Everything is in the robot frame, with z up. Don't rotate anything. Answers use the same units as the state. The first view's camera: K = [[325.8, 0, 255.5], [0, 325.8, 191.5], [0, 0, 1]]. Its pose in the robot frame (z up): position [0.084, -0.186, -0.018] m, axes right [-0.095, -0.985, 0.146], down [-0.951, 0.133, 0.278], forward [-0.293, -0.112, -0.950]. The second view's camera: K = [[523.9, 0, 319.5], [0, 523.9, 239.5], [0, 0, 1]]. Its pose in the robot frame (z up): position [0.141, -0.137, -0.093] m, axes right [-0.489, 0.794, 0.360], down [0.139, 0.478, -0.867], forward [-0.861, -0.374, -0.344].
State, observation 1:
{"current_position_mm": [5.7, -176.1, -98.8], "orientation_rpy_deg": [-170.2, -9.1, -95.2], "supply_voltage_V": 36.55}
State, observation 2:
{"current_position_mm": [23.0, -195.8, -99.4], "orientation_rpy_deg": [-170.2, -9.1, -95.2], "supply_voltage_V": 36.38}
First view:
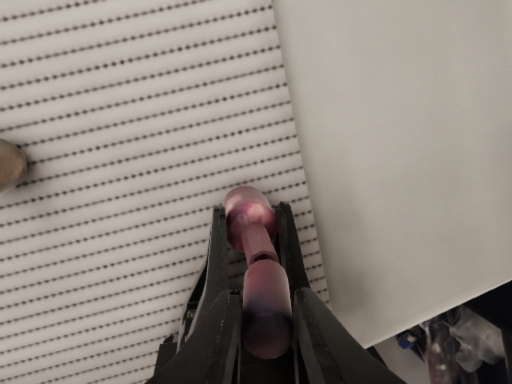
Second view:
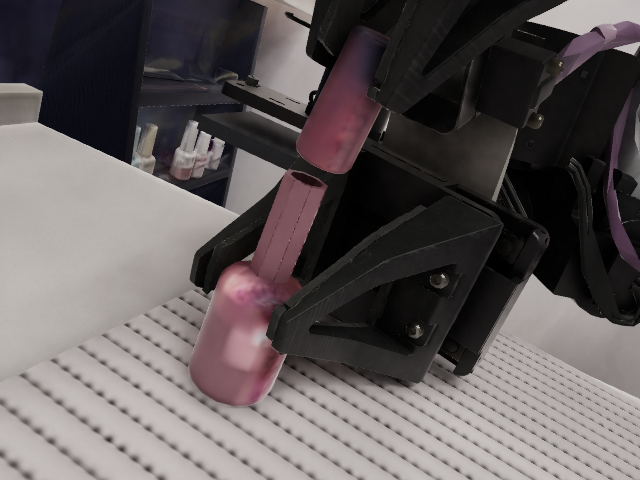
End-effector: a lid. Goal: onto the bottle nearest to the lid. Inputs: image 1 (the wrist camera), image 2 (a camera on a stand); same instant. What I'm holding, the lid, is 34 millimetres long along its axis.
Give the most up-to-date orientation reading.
[-170.2, -9.1, -95.2]
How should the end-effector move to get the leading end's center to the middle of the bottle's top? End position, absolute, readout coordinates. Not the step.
[25.5, -196.5, -105.7]
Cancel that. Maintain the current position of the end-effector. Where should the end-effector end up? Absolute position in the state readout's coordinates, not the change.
[23.0, -195.8, -99.4]
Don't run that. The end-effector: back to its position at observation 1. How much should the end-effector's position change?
[-17.3, 19.7, 0.6]
